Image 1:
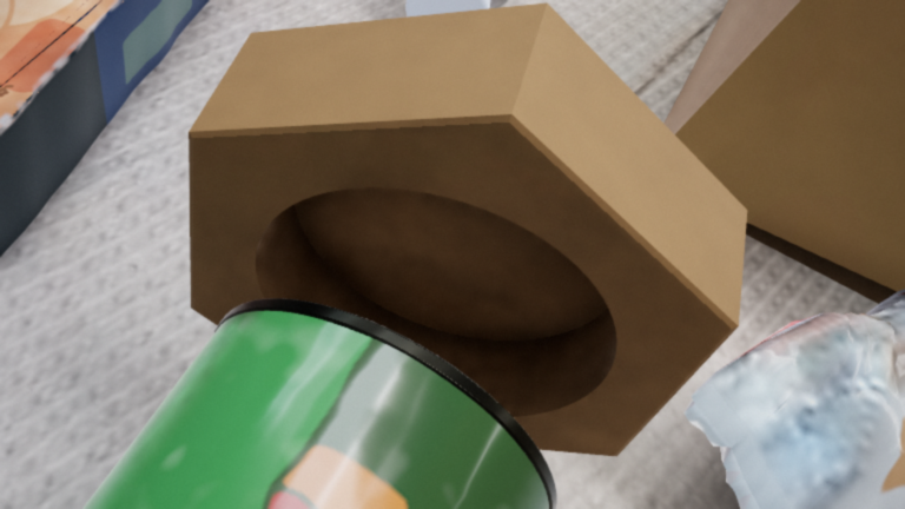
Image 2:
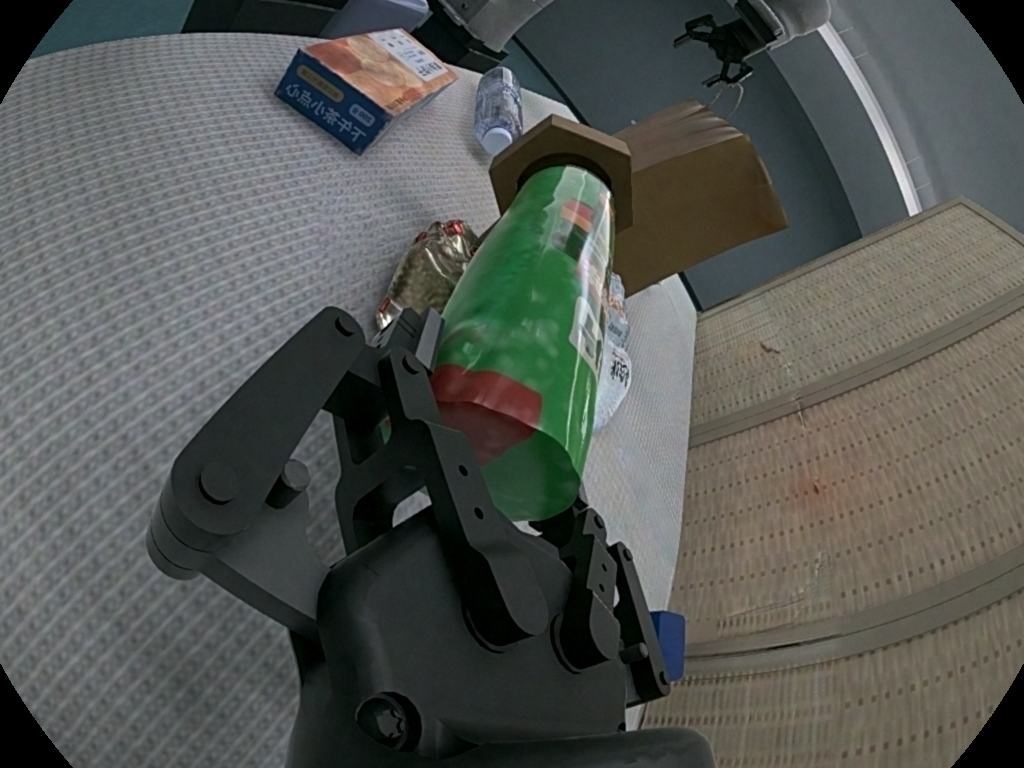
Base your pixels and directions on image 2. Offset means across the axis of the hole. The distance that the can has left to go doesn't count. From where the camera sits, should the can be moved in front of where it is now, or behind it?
behind
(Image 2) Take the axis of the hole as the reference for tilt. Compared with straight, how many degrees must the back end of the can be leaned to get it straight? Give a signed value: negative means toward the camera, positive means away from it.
+8°
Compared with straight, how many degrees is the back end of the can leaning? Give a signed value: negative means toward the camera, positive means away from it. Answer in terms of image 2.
-8°
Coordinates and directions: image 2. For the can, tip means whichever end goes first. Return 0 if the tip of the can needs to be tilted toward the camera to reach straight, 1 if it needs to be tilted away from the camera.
0
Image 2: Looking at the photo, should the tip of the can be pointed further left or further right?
It should be pointed further left.
